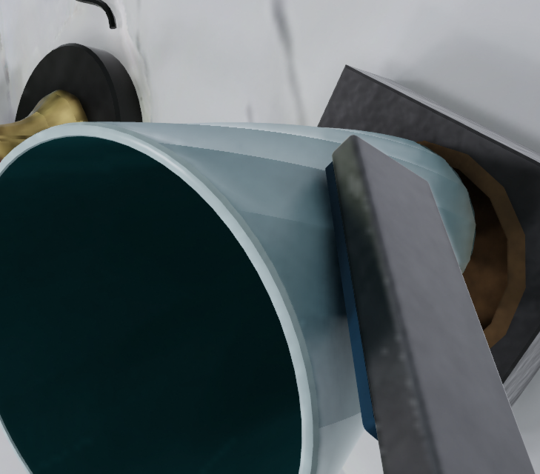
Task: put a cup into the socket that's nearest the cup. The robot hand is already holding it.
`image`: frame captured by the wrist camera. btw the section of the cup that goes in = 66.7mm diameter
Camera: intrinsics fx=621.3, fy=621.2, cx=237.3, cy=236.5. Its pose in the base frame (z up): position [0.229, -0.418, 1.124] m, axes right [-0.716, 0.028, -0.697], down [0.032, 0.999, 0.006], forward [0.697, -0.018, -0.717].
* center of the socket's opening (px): (405, 259)
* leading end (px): (385, 224)
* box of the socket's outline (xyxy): [323, 158, 507, 362]
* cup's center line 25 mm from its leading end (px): (353, 240)
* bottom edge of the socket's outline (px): (407, 361)
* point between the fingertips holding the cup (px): (237, 301)
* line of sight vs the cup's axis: 25.2°
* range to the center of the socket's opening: 21.9 cm
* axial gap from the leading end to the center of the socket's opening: 7.3 mm
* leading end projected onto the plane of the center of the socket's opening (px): (397, 224)

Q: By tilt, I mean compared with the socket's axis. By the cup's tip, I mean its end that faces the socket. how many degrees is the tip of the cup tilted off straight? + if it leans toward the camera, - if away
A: -7.6°

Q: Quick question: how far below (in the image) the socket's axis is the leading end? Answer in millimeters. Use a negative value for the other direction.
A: -11.9

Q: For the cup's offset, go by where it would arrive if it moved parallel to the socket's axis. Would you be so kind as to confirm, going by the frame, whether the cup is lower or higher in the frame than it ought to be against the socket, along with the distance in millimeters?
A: Higher, 11.9 mm

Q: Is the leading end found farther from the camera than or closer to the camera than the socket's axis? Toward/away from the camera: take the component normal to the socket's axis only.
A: farther

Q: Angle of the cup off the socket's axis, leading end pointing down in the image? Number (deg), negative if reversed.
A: -12.0

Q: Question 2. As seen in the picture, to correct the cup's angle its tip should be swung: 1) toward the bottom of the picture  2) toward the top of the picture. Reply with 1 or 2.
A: 1

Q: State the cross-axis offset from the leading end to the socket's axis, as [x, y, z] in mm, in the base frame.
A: [-2.6, 12.0, 0.0]

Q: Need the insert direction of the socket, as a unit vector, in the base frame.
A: [0.00, 0.00, -1.00]

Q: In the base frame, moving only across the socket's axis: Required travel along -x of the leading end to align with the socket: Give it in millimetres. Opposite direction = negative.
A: +2.6

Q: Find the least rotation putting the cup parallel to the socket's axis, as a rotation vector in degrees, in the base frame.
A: [12, 7, 0]
